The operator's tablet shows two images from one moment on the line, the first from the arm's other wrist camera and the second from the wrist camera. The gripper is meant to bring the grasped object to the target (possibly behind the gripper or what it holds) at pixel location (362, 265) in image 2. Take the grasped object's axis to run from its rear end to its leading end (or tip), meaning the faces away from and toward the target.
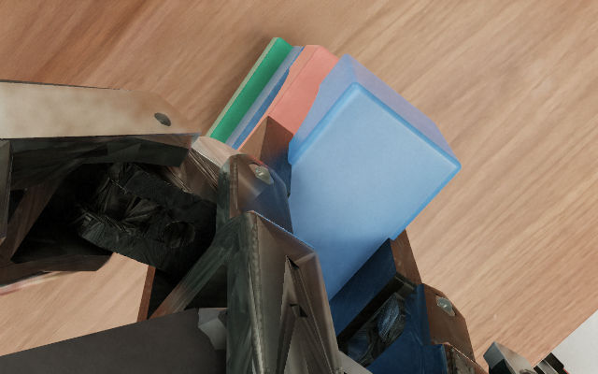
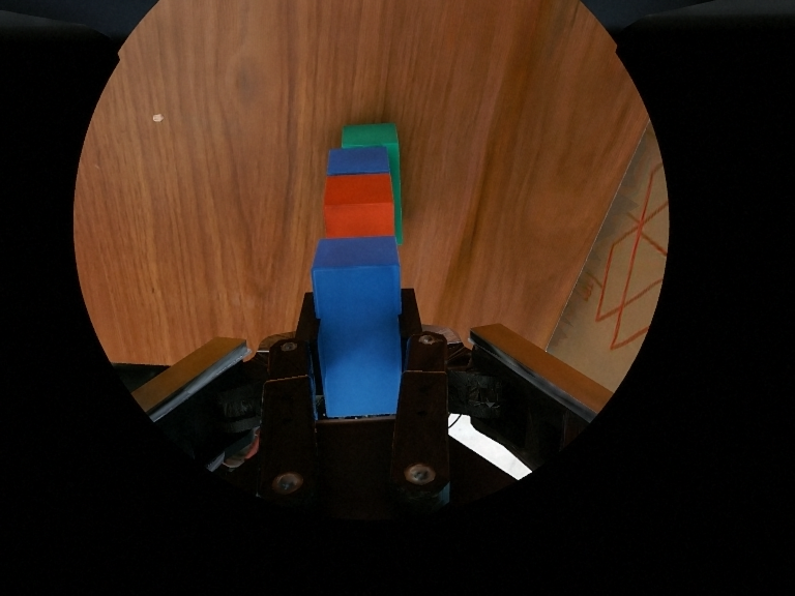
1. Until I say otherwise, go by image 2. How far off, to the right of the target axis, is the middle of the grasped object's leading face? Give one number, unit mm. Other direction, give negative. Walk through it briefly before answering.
Leading end at [361, 308], target at [362, 265]
Gap along the axis ≈ 29.9 mm
Pushed straight on, it lands at [361, 265]
Its miss has a component of 1.5 px left
Scale that way ≈ 2.27 px/mm
Offset = 1.5 / 2.27 = 0.7 mm
Answer: -0.7
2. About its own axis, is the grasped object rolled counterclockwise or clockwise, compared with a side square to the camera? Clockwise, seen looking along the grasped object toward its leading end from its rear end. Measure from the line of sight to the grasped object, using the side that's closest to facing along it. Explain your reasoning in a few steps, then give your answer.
Across its leading end, its midline runs from [325, 310] to [397, 306]
Square to the camera, that would run from [325, 307] to [397, 308]
So it's rolled about 4° counterclockwise
Answer: counterclockwise
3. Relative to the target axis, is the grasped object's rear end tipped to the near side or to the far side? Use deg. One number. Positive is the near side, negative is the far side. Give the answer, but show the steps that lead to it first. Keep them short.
If it were straight, the grasped object would be seen about 39° from end-on
It's seen about 27° from end-on
Its rear end leans 39 - 27 = 12° to the near side, so its leading end points to the far side
Answer: 12
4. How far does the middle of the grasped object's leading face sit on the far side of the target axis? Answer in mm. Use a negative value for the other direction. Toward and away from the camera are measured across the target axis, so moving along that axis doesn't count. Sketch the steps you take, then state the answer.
Image 2: leading end at [361, 308], target at [362, 265]
Image 1: leading end at [314, 179], target at [298, 156]
Let g be the gap along the axis, d the offset away from image 2's camera, and s the offset to the right in image 2
s ≈ -0.7 mm
In image 2 it looks 16.9 mm out along the axis: 0.57 g + 0.82 d = 16.9
In image 1 it looks 0.0 mm across the axis (right is positive): 0.95 d - 0.3 s = 0.0
Solving: g = 30.0 mm, d = -0.2 mm
Answer: -0.2
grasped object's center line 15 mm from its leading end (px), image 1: [314, 204]
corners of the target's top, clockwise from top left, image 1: [320, 42], [398, 103], [278, 261], [198, 208]
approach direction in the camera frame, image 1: [-0.12, -0.23, 0.97]
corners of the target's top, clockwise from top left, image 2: [321, 205], [394, 202], [397, 315], [335, 318]
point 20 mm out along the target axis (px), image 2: [363, 293]
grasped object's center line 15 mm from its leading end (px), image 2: [361, 326]
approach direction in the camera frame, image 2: [-0.06, -0.62, 0.78]
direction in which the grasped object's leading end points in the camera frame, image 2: [-0.06, -0.44, 0.90]
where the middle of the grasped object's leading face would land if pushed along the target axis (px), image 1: [299, 158]
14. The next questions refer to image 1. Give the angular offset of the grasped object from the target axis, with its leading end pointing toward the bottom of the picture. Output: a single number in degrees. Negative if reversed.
-10
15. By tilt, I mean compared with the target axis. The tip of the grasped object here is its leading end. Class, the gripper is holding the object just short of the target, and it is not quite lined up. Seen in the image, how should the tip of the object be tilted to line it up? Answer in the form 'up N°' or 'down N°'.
down 10°
